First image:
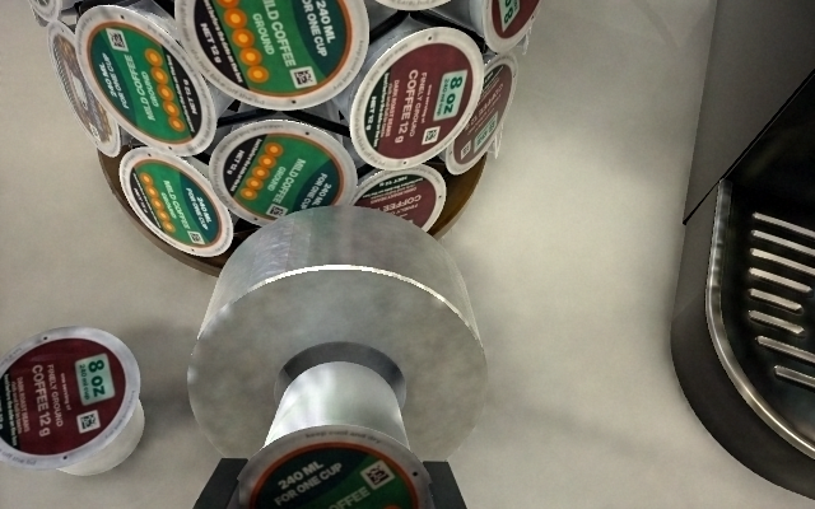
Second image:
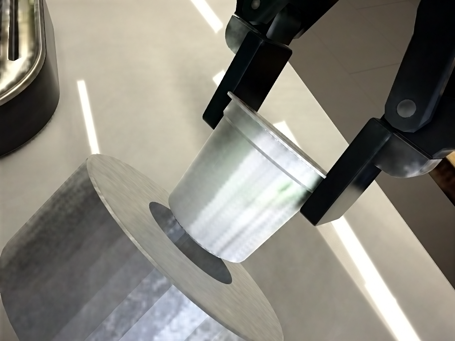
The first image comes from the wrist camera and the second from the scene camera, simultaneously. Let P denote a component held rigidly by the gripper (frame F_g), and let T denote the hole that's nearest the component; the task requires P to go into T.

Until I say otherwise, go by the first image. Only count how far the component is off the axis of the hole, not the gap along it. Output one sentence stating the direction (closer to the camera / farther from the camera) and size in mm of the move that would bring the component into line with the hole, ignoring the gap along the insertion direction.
Move it 0.8 mm closer to the camera.
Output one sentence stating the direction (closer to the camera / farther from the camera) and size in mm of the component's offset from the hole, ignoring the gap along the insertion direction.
The component is 0.8 mm farther from the camera.
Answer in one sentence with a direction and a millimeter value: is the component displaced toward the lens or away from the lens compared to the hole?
It is displaced 0.8 mm away from the lens.
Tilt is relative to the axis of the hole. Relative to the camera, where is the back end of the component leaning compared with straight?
Toward the camera
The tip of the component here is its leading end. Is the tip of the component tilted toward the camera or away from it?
away
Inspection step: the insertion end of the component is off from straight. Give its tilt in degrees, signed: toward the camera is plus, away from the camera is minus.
-10°
